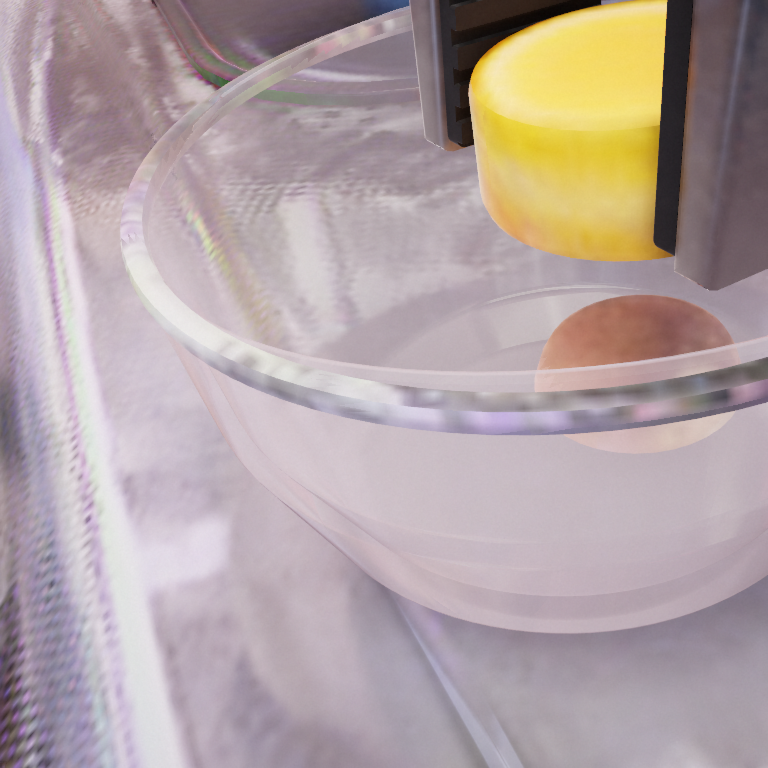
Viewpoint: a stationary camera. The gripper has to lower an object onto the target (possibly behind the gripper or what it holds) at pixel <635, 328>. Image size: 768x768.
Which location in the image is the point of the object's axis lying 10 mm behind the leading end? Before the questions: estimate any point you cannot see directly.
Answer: (628, 96)
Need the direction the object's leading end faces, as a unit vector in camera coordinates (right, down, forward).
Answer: [0.19, 0.76, 0.63]
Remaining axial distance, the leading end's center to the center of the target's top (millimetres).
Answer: 19.4 mm
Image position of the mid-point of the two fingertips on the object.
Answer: (624, 159)
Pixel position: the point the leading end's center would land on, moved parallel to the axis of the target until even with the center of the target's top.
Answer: (633, 329)
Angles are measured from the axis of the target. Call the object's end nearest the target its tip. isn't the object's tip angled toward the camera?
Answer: no
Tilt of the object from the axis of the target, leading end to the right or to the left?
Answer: right
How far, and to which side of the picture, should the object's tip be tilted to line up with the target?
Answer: 2.1° to the left
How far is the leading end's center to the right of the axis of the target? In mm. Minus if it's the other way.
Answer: -0.2
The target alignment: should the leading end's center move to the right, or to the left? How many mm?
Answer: right, 0.2 mm
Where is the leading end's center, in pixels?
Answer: (633, 183)
